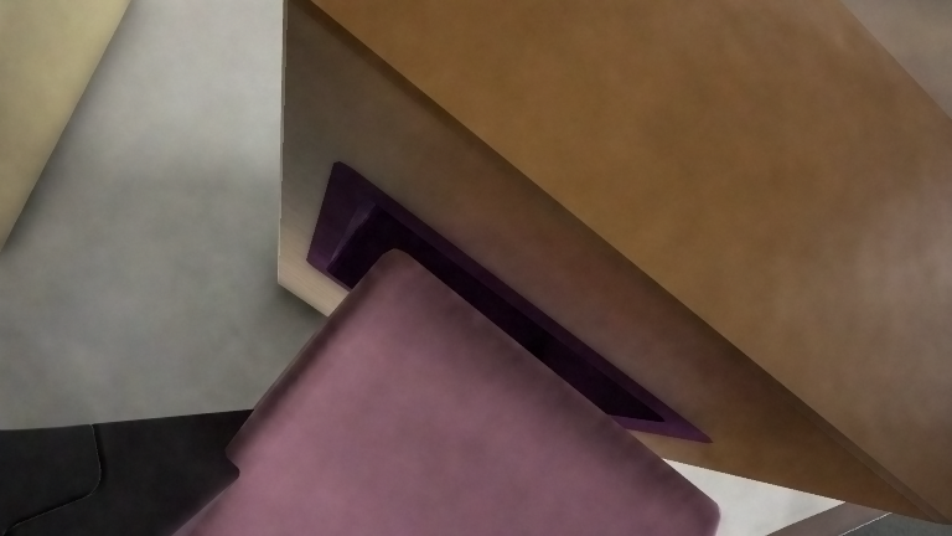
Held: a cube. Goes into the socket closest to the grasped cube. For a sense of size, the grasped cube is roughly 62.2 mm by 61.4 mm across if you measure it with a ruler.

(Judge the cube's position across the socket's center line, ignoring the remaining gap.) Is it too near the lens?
Yes
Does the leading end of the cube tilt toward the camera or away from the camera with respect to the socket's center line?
away
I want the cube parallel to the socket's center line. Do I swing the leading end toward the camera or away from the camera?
toward
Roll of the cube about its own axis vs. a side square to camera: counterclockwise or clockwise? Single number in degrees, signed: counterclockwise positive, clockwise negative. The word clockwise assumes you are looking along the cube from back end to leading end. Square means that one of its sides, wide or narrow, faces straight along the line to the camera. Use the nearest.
-19
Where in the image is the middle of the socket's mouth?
x=461, y=330
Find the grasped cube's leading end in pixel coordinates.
x=479, y=395
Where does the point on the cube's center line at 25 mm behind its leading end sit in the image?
x=404, y=524
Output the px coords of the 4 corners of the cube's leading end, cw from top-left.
x=398, y=238, x=729, y=506, x=520, y=473, x=322, y=325
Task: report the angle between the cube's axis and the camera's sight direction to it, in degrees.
74°
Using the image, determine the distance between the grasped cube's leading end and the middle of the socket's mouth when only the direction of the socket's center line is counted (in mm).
11.1 mm
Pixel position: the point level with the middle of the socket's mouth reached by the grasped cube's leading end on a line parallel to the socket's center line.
x=508, y=345
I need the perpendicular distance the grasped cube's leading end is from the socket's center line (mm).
13.8 mm
